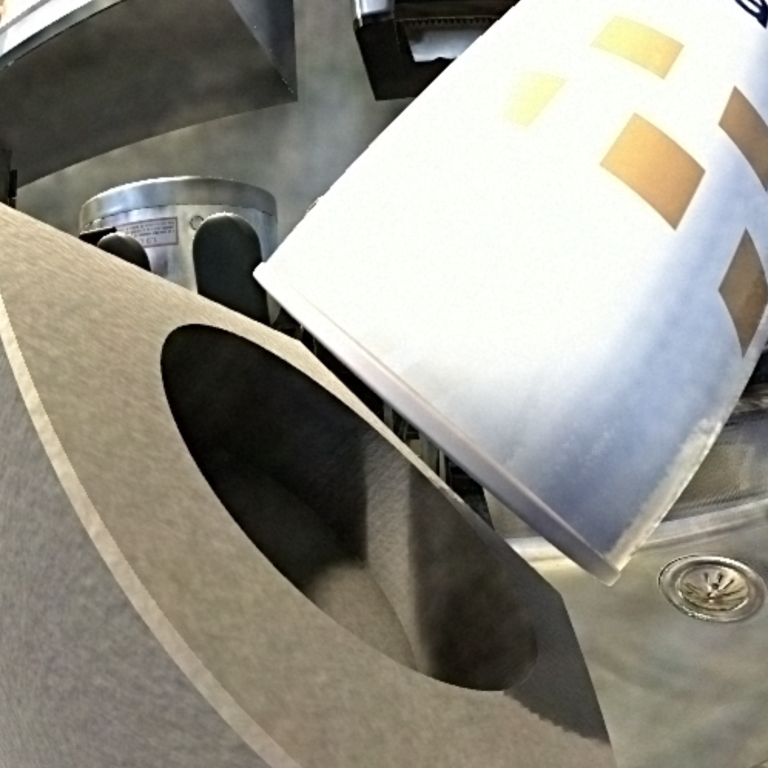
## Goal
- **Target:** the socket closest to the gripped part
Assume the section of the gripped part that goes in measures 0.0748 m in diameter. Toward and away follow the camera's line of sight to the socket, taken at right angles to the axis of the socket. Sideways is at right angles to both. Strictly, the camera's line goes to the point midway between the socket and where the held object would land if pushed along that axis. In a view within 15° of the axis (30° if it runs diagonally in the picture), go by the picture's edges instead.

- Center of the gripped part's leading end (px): [434, 426]
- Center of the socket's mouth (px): [372, 482]
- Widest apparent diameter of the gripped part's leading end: 475 px
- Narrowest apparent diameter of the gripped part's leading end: 20 px
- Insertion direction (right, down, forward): [-0.66, 0.75, 0.11]
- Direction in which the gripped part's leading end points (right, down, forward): [-0.65, 0.76, 0.06]
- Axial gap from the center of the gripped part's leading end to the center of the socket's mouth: 13.9 mm
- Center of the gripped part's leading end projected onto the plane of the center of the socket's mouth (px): [377, 485]
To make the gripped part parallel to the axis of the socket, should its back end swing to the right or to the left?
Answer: Right
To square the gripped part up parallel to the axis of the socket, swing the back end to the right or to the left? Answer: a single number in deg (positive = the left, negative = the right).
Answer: -2
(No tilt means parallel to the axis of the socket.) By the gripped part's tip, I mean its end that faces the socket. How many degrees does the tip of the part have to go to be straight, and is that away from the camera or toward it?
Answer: 3°, away from the camera
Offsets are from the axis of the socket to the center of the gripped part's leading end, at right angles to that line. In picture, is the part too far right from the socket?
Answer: Yes
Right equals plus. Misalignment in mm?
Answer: 1.1 mm
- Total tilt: 3°
